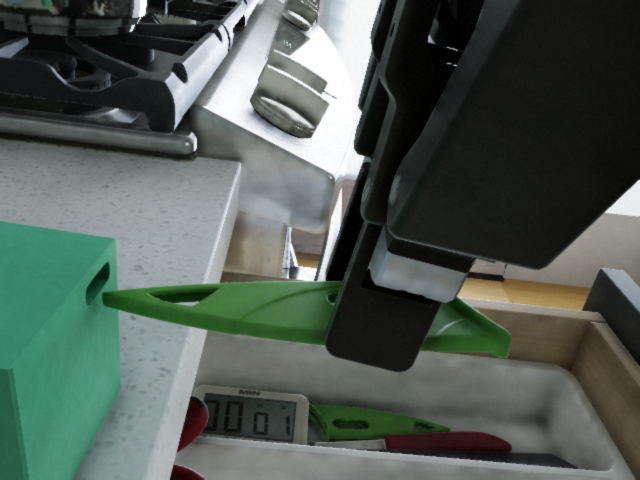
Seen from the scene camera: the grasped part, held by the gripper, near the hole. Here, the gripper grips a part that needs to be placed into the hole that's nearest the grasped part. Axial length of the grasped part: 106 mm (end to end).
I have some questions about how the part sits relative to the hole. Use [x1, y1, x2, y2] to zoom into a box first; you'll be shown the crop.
[40, 190, 290, 440]
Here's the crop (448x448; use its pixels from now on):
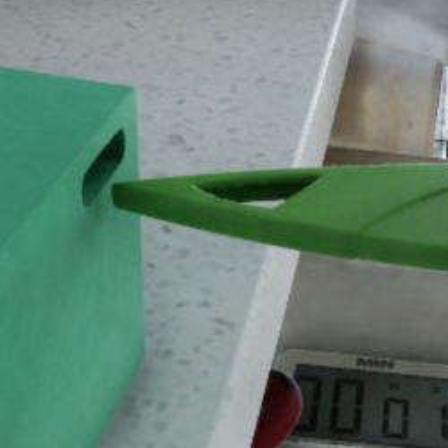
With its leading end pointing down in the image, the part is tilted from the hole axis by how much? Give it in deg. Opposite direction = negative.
5
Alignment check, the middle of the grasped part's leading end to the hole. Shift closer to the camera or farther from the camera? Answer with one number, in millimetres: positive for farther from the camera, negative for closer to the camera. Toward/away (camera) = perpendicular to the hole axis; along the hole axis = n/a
-3
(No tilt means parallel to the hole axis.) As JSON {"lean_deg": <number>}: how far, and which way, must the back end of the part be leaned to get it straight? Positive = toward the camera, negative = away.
{"lean_deg": -4}
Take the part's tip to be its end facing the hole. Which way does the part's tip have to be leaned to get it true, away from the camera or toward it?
Toward
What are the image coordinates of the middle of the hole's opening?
(104, 166)
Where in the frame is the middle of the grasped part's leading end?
(114, 195)
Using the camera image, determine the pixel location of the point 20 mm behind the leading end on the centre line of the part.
(245, 204)
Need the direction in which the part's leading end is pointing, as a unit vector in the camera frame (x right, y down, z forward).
[-1.00, -0.06, 0.05]
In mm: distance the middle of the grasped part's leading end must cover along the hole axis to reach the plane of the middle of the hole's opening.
1 mm
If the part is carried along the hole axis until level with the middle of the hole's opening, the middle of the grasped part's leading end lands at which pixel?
(106, 193)
